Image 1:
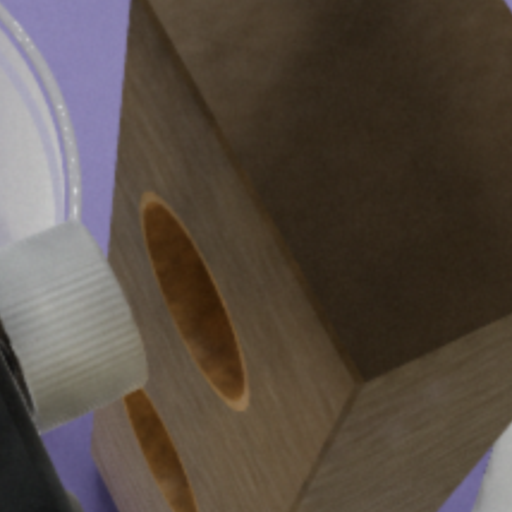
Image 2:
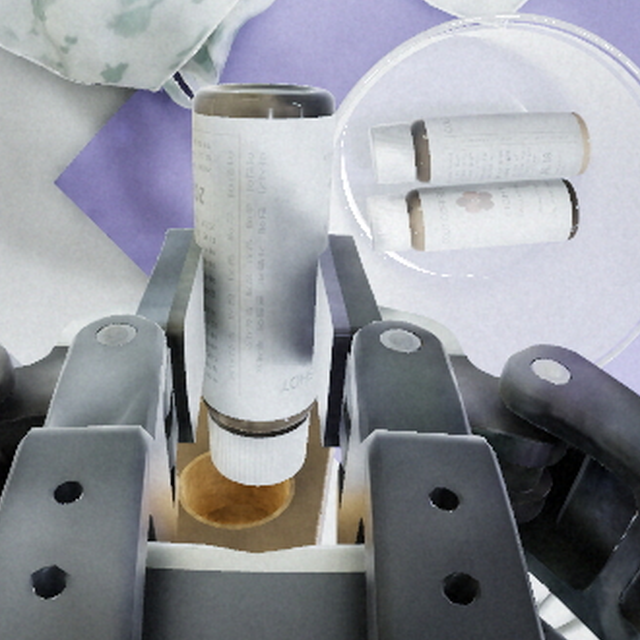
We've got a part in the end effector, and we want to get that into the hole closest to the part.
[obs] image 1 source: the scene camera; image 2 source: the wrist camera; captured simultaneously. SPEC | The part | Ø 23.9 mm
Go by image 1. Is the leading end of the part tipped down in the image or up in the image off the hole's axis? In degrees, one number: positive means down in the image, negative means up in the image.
0.4

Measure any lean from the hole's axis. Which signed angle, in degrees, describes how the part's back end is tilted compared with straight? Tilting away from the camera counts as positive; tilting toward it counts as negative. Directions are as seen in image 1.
+2.1°

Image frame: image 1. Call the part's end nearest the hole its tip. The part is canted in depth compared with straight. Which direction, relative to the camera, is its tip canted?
Toward the camera

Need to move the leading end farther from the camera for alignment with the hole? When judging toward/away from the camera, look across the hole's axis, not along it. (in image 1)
No

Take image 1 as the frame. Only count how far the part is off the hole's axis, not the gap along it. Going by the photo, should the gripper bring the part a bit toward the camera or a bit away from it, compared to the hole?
A bit toward the camera, 3.8 mm.
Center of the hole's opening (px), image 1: (192, 301)
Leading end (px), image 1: (112, 300)
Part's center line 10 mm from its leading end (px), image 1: (32, 335)
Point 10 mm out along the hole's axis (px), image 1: (113, 336)
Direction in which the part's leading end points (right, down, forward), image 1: [0.90, -0.38, 0.19]
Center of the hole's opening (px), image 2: (235, 484)
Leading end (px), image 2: (258, 455)
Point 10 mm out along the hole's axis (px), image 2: (234, 452)
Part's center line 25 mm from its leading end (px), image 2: (259, 359)
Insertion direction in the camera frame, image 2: [0.01, 0.83, 0.56]
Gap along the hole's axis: 7.8 mm
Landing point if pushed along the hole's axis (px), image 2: (258, 480)
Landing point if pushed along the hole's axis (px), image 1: (171, 273)

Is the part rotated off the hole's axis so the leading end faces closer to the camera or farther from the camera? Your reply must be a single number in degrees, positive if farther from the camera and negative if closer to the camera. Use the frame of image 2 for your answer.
-1.6

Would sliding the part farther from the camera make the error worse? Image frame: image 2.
Yes

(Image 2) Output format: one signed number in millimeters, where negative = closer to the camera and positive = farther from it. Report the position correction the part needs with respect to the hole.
-1.3
